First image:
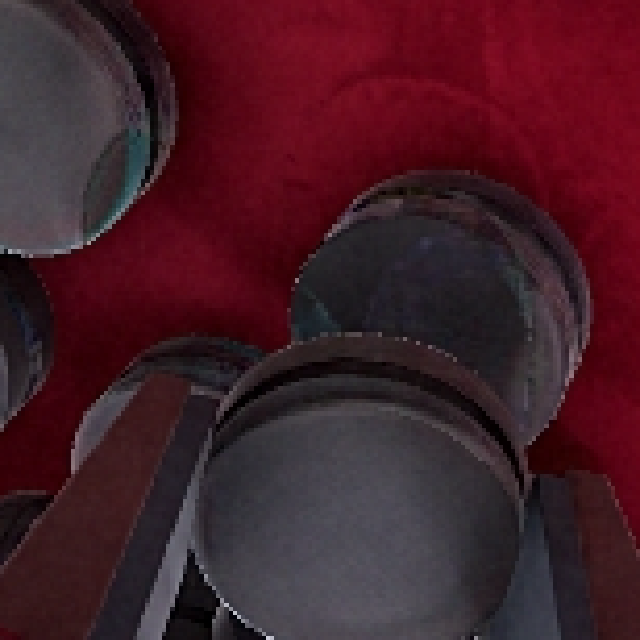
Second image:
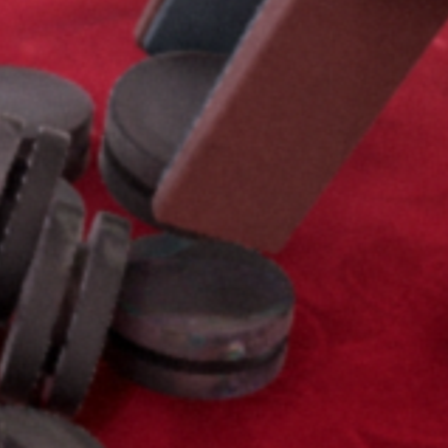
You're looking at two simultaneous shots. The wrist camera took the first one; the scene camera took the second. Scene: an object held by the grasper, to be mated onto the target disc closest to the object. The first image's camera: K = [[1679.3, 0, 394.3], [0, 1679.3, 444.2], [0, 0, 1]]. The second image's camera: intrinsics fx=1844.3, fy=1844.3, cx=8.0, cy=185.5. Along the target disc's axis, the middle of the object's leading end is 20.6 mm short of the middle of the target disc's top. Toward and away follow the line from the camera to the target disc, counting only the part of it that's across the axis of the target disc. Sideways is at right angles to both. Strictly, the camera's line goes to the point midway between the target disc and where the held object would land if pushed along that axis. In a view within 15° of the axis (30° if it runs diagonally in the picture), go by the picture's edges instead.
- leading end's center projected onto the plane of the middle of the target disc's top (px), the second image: (184, 282)
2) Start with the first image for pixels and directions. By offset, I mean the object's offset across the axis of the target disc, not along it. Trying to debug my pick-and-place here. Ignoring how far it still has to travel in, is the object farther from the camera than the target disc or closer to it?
Farther
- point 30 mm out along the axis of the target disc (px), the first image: (336, 496)
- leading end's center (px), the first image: (368, 464)
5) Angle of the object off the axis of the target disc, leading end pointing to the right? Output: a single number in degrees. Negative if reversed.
-12
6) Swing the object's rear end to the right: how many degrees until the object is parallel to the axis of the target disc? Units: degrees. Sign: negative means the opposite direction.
-12
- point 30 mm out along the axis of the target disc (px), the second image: (220, 121)
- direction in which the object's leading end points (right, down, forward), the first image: [0.10, -0.59, 0.80]
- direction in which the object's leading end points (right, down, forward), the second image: [-0.09, 0.75, 0.65]
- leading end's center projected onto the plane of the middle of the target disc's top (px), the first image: (425, 366)
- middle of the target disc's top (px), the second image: (197, 281)
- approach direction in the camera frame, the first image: [0.31, -0.53, 0.79]
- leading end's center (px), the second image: (199, 174)
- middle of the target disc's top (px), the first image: (424, 348)
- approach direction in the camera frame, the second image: [-0.08, 0.88, 0.47]
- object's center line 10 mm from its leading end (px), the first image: (357, 524)
